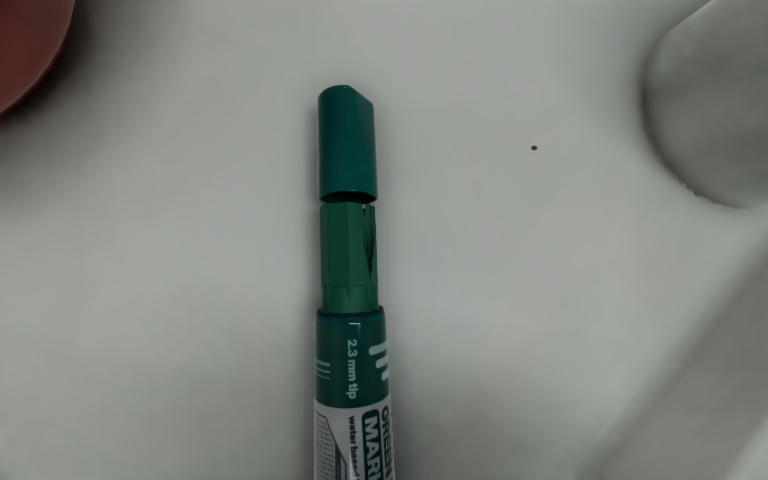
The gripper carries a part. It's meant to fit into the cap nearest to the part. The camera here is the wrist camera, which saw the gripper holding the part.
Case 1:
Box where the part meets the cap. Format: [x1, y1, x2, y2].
[180, 120, 450, 390]
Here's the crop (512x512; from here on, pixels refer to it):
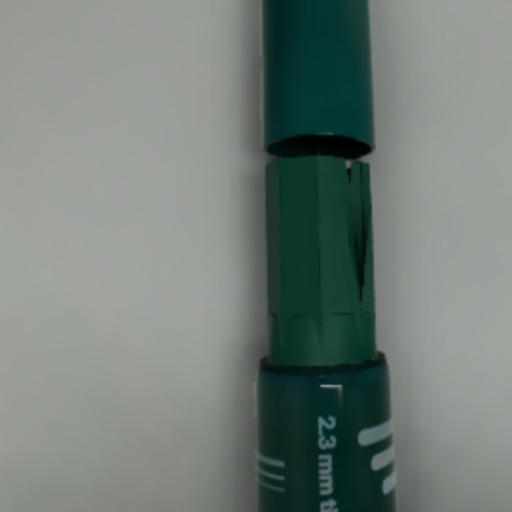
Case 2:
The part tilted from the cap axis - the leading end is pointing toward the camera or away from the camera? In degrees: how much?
Toward, 3.1°
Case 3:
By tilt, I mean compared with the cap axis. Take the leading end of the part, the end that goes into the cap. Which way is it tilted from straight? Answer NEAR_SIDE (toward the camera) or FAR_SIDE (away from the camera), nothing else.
NEAR_SIDE
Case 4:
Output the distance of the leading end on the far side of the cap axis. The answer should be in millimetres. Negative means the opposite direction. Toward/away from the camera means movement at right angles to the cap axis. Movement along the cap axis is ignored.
-4.7
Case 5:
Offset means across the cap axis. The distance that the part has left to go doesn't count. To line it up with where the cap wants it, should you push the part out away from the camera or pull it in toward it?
Push out
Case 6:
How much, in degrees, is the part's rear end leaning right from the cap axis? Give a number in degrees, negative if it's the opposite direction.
0.4
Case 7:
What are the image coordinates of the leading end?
[318, 164]
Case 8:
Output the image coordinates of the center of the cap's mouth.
[318, 149]
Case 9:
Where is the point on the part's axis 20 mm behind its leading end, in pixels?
[321, 298]
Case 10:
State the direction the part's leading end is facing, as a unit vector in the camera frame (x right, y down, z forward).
[-0.03, -1.00, 0.06]
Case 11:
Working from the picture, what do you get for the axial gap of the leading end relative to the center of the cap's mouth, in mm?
3.4 mm
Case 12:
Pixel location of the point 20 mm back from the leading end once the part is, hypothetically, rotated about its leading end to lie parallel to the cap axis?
[320, 298]
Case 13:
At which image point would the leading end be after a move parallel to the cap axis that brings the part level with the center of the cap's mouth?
[317, 142]
